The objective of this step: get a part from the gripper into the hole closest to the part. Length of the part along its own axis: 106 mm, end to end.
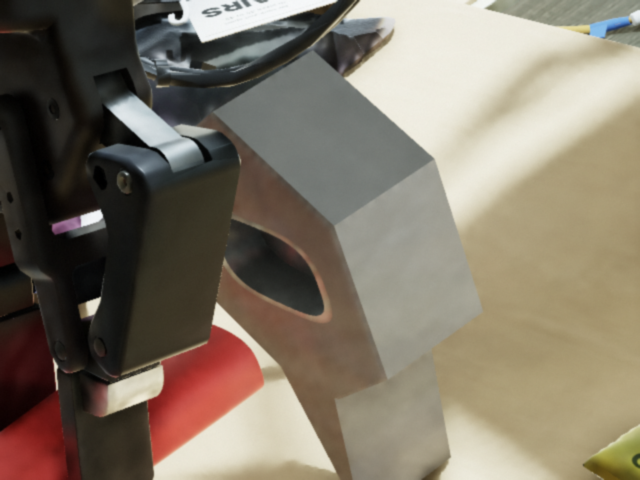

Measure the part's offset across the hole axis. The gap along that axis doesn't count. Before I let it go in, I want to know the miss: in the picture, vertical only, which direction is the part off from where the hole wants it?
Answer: Down

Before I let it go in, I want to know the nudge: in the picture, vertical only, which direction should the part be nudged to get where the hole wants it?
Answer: Up

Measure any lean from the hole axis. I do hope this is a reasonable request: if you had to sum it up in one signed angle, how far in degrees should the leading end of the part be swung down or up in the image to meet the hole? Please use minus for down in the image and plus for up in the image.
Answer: -2°

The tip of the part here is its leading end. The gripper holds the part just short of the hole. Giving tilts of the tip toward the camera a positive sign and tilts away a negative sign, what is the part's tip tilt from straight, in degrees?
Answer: -4°

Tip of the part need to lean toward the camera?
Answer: Yes

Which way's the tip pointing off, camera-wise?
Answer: Away from the camera.

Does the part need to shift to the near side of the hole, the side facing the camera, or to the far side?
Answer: near

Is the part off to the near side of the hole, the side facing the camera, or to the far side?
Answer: far

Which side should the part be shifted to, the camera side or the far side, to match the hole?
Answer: The camera side, 14 mm.
